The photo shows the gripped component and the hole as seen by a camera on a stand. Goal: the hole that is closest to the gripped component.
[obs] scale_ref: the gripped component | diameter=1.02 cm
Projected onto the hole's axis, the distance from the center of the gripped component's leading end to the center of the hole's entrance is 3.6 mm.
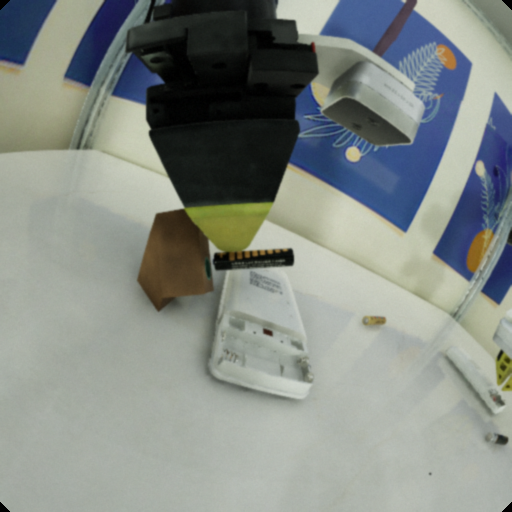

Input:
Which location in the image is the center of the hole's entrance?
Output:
[207, 268]
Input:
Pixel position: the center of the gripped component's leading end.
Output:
[212, 261]
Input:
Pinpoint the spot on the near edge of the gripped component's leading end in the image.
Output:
[211, 261]
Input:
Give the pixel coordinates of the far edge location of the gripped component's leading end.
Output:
[214, 261]
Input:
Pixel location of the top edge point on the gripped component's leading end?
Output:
[212, 252]
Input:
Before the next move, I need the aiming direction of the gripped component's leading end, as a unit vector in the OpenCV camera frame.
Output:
[-1.00, 0.06, -0.04]
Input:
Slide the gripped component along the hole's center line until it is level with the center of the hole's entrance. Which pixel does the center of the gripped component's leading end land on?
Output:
[206, 262]
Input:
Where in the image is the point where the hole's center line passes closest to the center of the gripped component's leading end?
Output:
[214, 267]
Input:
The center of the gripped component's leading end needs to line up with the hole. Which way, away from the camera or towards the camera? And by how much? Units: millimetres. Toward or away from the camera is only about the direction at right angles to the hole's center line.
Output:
Can't tell exactly from this view: somewhere between 4 mm towards and 7 mm away. I'd look again from closer, or from another side.
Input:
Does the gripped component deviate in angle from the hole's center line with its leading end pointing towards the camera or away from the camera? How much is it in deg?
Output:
4 deg towards
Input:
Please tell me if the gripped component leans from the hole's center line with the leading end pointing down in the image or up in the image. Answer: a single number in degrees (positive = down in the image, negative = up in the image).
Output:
-3
